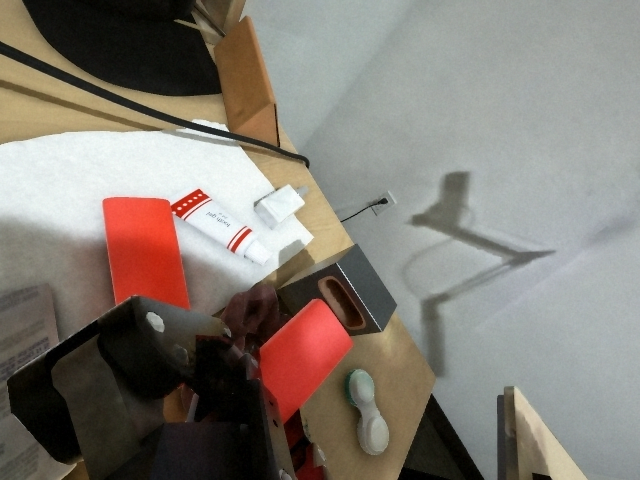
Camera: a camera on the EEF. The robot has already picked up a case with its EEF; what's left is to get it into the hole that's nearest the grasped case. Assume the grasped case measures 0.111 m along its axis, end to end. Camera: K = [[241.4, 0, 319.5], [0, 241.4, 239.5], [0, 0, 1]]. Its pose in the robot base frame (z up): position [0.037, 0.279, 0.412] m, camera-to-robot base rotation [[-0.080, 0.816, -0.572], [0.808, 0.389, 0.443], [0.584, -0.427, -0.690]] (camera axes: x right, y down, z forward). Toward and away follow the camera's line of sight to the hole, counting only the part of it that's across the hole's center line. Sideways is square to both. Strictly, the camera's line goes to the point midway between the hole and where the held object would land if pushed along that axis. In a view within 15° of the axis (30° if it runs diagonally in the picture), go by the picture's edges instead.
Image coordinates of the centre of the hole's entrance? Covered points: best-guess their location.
(341, 303)

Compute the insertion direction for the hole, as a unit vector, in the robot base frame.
[-0.79, 0.61, 0.00]

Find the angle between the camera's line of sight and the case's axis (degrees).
70°

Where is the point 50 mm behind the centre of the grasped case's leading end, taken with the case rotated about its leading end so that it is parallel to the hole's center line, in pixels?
(285, 380)

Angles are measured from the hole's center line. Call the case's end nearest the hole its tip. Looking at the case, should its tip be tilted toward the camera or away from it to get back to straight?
away

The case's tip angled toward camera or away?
toward

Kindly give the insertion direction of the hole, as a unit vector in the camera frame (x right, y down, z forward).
[0.56, -0.41, 0.72]

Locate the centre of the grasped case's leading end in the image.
(332, 321)

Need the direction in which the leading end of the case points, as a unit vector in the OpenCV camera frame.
[0.69, -0.52, 0.51]

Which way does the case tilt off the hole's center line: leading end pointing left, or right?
right

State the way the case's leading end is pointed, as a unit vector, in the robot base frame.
[-0.77, 0.58, 0.27]

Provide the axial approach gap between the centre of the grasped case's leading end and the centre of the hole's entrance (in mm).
19.9 mm
